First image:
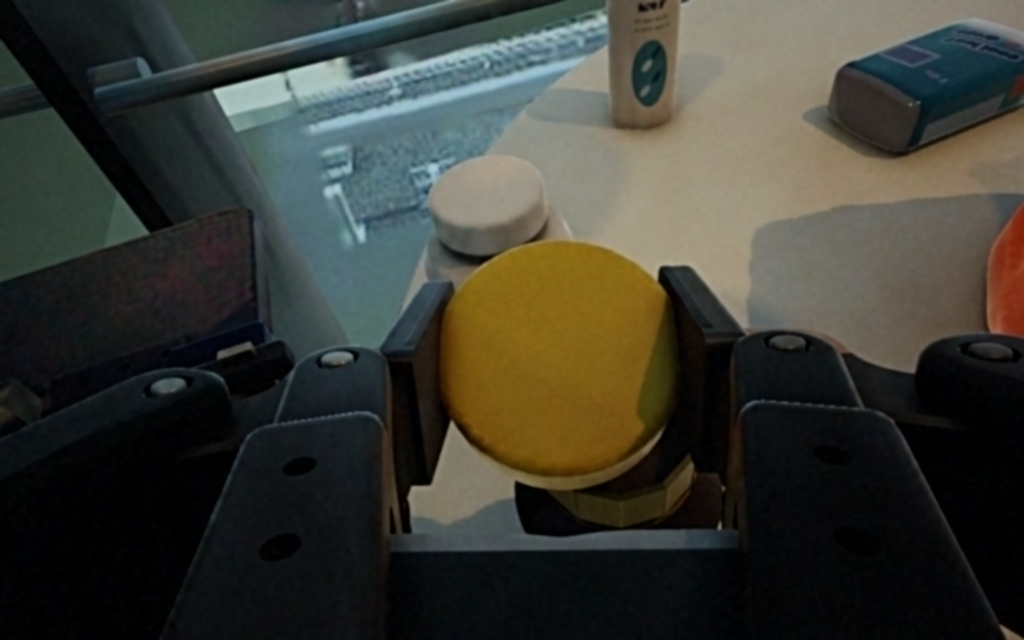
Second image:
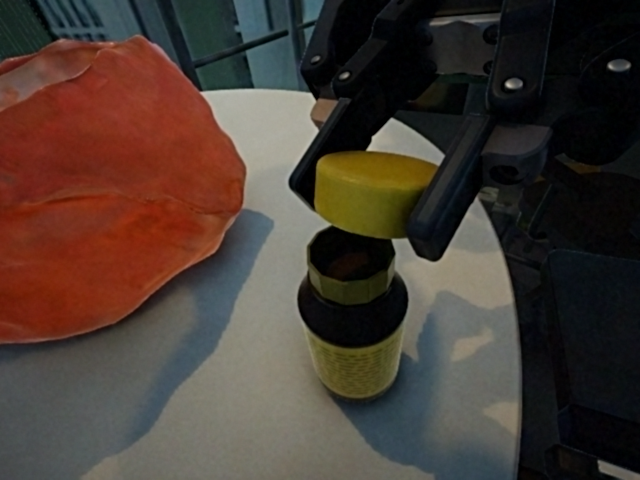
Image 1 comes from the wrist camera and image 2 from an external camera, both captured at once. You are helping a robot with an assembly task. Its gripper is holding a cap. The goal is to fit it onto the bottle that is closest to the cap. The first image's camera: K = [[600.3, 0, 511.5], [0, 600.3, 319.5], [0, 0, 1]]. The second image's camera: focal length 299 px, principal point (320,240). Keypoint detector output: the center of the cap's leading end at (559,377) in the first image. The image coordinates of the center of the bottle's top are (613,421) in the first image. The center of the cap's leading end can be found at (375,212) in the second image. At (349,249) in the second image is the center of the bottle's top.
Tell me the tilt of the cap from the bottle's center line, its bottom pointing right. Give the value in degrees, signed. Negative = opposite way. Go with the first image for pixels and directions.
-3
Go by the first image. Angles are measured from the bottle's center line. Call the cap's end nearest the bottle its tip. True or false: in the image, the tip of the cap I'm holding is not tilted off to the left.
False
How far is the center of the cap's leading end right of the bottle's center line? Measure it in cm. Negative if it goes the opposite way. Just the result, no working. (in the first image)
-0.99
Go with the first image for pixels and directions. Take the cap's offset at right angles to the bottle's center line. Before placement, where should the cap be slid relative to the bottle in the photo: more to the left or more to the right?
It should be slid more to the right.
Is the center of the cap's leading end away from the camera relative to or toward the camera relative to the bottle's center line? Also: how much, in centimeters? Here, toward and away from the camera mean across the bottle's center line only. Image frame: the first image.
Toward, 0.30 cm
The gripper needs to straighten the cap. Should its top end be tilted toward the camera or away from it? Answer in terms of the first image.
away
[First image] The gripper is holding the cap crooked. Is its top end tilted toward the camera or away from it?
toward
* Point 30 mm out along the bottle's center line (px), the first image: (610,332)
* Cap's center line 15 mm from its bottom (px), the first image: (558,347)
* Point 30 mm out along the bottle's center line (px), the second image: (345,186)
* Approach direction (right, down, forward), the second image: [0.11, 0.72, 0.68]
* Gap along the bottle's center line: 2.16 cm
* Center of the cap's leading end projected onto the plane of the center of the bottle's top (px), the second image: (374,255)
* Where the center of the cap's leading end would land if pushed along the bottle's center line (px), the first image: (568,436)
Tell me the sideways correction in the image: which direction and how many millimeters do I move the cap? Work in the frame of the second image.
Left, 9.7 mm
